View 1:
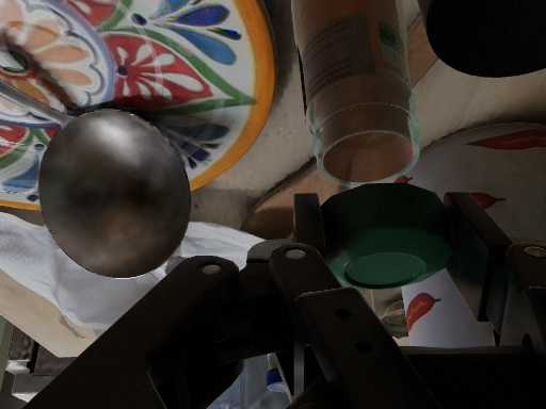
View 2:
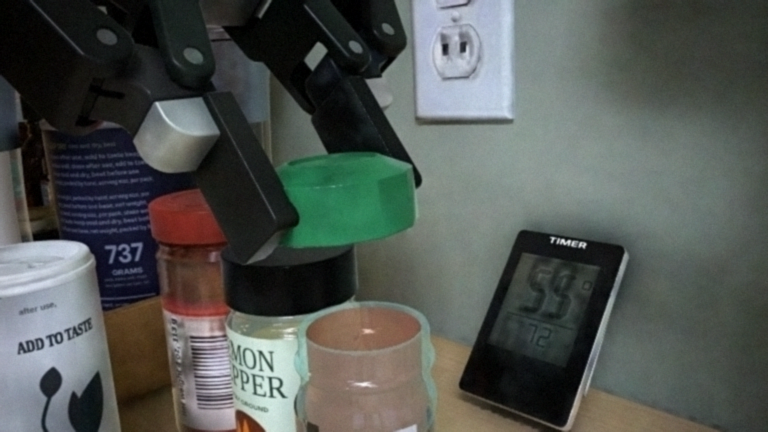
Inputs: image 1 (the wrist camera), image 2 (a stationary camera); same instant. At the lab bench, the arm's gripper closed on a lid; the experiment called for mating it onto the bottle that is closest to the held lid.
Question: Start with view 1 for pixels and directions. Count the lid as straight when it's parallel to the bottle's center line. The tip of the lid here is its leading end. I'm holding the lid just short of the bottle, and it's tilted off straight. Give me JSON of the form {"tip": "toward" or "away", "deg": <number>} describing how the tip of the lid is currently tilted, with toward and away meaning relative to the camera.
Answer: {"tip": "away", "deg": 3}

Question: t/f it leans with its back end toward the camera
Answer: true

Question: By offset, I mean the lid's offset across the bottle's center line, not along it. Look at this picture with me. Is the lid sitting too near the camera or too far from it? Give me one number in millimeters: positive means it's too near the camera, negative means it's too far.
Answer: +6 mm
